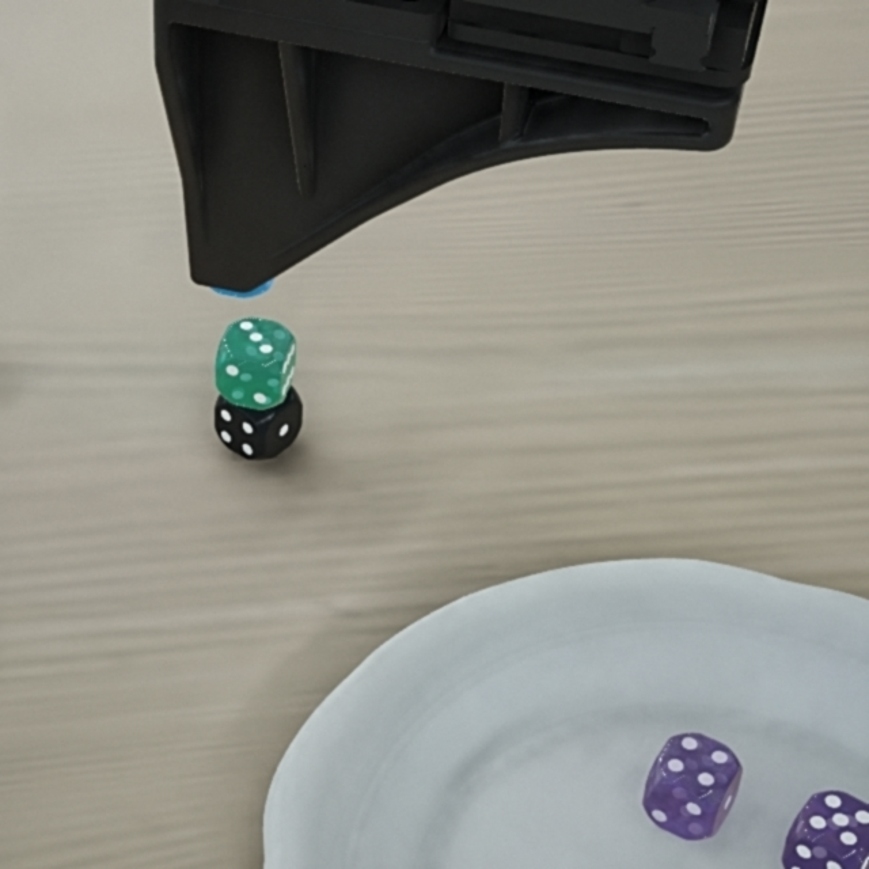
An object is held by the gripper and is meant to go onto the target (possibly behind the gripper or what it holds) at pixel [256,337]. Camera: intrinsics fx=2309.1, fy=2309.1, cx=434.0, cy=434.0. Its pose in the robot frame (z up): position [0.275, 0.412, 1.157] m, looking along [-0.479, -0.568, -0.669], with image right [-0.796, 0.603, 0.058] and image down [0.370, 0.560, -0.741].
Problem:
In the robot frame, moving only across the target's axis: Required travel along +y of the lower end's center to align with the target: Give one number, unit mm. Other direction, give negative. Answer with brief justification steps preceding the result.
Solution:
Move right ≈ 3.2 mm, along [-0.83, 0.56, 0.00]
Move farther from the camera ≈ -1.1 mm, along [-0.56, -0.83, 0.00]
y: 3.2 × 0.56 + -1.1 × -0.83 = 2.7 mm
Final answer: +2.7
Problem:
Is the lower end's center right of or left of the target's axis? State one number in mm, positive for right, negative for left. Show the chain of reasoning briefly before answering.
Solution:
Lower end at (240,278), target at (256,337)
Gap along the axis ≈ 14.5 mm
Pushed straight on, it lands at (240,333)
Its miss has a component of 15.7 px left
Scale that way ≈ 4.9 px/mm
Offset = 15.7 / 4.9 = 3.2 mm
Final answer: -3.2
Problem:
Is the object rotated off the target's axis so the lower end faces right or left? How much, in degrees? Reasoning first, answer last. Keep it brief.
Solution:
Lower end at (240,278)
10 mm back along its center line: (240,238)
If it were straight, that would be at (240,238)
The difference has a component of 0.6 px left
At about 5.08 px/mm, that's 0.6 / 5.08 = 0.1 mm
Its upper end leans asin(0.1 / 10) = 1° that way, so its lower end points right
Final answer: right, 1°
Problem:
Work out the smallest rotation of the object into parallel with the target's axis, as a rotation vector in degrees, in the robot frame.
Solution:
[-1, 0, 0]
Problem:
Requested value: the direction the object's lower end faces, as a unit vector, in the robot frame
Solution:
[-0.01, 0.01, -1.00]
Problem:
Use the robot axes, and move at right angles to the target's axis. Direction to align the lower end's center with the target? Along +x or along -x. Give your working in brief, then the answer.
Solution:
Move right ≈ 3.2 mm, along [-0.83, 0.56, 0.00]
Move farther from the camera ≈ -1.1 mm, along [-0.56, -0.83, 0.00]
x: 3.2 × -0.83 + -1.1 × -0.56 = -2.0 mm
Final answer: -x
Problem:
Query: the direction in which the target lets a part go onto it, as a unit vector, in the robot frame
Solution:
[0.00, 0.00, -1.00]
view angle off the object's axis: 52°
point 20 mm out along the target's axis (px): (256,259)
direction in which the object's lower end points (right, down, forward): [-0.05, 0.74, 0.67]
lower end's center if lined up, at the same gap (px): (256,281)
